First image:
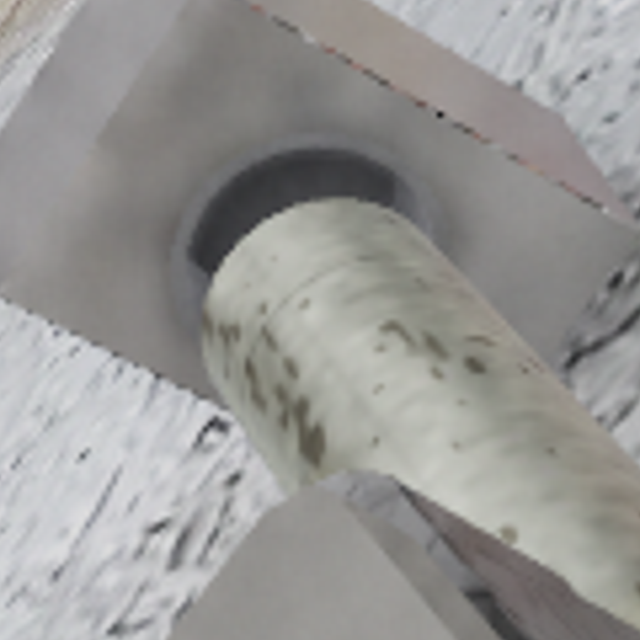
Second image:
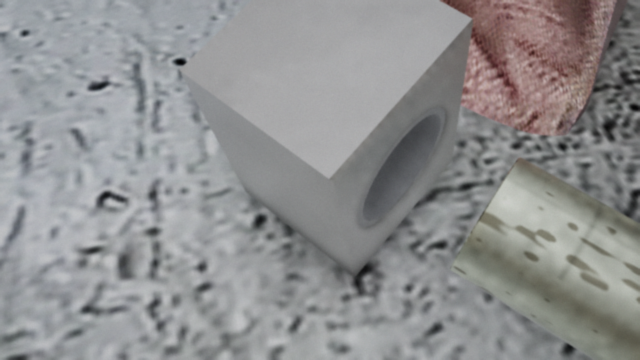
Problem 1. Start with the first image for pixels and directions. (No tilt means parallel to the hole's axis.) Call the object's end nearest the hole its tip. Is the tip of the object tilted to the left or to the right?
The tip is tilted to the left.
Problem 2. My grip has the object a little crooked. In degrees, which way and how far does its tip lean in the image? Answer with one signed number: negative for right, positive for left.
7.0°
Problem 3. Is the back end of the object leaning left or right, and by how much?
Right, 7.0°
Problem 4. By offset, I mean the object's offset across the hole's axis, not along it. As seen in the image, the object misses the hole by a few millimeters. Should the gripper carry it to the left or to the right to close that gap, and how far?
To the right, 0.9 mm
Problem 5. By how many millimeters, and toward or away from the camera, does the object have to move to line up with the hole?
3.3 mm away from the camera.
